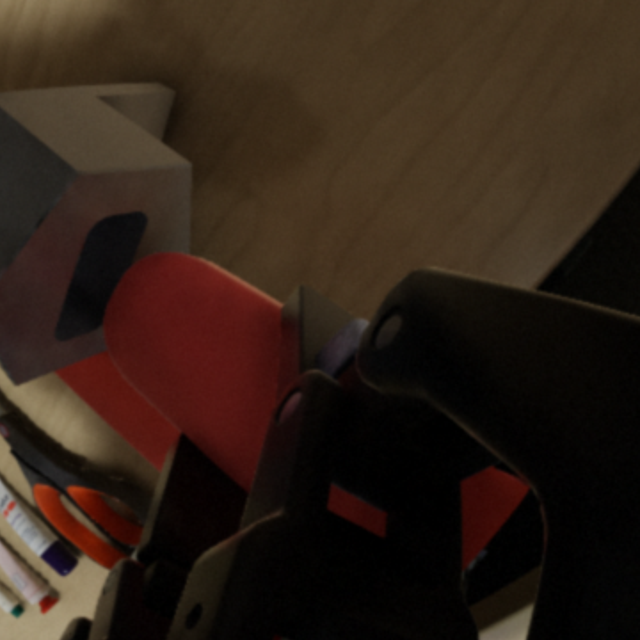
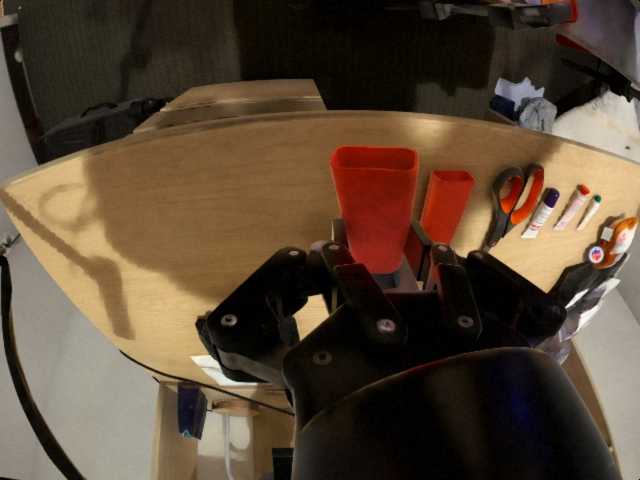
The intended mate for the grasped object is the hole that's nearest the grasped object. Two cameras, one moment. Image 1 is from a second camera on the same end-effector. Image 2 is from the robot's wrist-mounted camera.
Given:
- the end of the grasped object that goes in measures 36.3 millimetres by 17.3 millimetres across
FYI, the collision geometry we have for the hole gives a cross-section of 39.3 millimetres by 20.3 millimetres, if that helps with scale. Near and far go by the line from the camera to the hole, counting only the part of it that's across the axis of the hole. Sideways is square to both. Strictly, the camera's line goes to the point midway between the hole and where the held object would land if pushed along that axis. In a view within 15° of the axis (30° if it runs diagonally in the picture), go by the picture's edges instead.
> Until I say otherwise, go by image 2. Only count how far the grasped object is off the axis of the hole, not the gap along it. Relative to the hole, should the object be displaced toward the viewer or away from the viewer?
Toward the viewer

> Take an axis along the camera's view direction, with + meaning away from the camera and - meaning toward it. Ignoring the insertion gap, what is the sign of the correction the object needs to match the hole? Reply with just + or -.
-

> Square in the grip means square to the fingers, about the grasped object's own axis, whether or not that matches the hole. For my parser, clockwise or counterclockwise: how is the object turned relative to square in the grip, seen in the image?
clockwise

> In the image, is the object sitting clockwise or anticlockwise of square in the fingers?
clockwise

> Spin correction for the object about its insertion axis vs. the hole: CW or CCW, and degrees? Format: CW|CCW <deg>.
CCW 20

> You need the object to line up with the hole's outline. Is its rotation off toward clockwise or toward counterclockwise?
It's off toward clockwise.

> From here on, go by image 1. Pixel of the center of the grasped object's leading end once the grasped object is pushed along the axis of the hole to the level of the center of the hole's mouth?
[121, 284]

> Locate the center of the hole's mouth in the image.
[99, 279]

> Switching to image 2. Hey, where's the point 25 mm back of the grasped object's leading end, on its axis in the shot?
[377, 248]

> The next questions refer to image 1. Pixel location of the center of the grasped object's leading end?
[128, 290]

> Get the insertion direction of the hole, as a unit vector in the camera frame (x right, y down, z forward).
[-0.70, -0.62, 0.35]

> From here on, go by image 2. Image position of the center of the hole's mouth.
[375, 279]

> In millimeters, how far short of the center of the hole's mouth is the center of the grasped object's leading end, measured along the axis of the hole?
3 mm

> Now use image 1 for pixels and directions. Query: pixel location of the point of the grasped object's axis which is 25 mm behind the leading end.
[198, 343]

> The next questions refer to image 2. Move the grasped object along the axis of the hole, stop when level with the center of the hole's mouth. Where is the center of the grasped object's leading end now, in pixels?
[377, 267]

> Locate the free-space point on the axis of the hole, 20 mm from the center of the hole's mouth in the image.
[377, 266]

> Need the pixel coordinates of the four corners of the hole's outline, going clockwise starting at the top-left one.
[347, 271], [396, 263], [402, 286], [352, 295]

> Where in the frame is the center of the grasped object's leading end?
[377, 265]

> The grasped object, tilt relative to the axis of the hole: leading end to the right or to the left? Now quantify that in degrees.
6 degrees right

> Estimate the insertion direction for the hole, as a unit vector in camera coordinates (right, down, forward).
[0.08, 0.57, 0.82]

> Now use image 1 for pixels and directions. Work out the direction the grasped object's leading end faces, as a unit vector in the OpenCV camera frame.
[-0.74, -0.54, 0.39]

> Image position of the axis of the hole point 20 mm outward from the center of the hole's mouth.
[152, 330]
